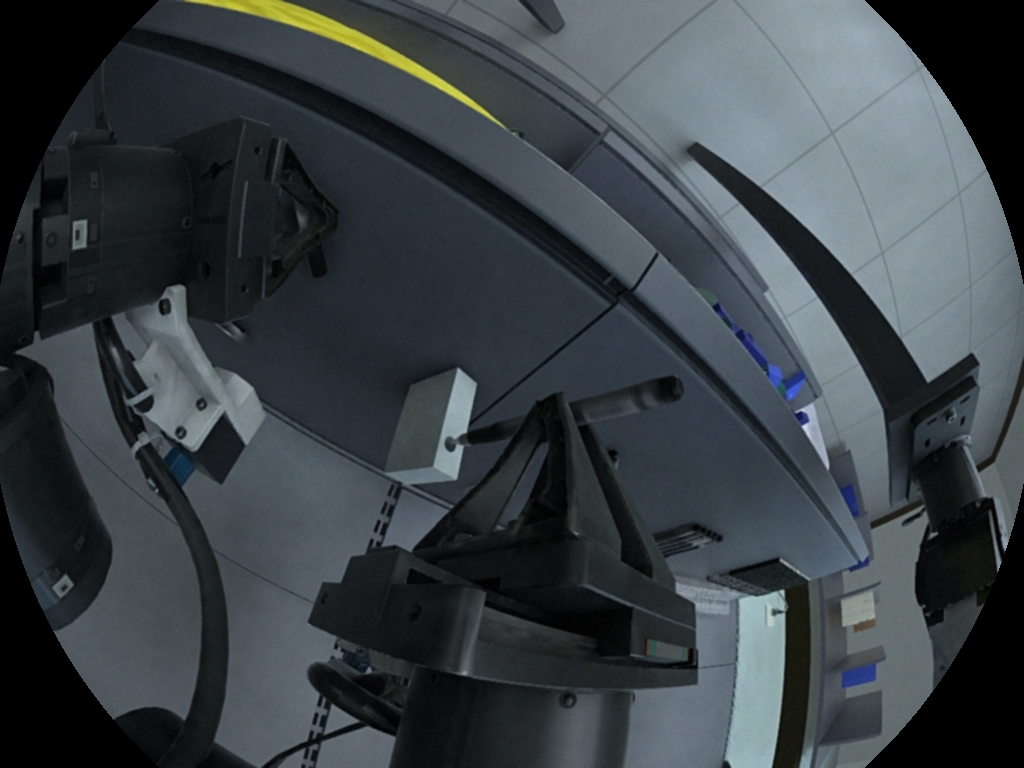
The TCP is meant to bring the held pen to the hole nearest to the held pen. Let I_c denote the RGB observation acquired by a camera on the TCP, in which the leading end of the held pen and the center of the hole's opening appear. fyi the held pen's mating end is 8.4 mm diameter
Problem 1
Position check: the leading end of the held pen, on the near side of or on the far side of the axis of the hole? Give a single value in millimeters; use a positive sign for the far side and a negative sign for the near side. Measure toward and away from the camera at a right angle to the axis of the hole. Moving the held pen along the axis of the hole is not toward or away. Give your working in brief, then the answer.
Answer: Leading end at (450, 442), hole at (450, 444)
Gap along the axis ≈ 6.8 mm
Pushed straight in, it lands at (442, 444)
Its miss has a component of 8.0 px to the near side
Scale that way ≈ 1.16 px/mm
Offset = 8.0 / 1.16 = 6.9 mm
Final answer: -6.9
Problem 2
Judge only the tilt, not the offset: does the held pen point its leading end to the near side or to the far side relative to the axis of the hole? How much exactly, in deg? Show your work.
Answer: Leading end at (450, 442)
50 mm back along its center line: (504, 430)
If it were straight, that would be at (522, 428)
The difference has a component of 14.8 px to the near side
At about 1.13 px/mm, that's 14.8 / 1.13 = 13.1 mm
Its back end leans asin(13.1 / 50) = 15° that way, so its leading end points to the far side
Final answer: far side, 15 deg
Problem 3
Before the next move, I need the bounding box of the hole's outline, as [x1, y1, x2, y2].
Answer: [444, 436, 455, 452]
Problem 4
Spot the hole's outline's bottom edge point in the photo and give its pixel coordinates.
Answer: (451, 452)
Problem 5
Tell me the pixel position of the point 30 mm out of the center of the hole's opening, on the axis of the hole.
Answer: (488, 436)
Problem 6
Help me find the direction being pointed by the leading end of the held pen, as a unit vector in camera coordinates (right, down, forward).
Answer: [-0.65, 0.24, 0.72]
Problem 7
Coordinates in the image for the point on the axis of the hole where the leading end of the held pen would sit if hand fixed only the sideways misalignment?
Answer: (458, 442)
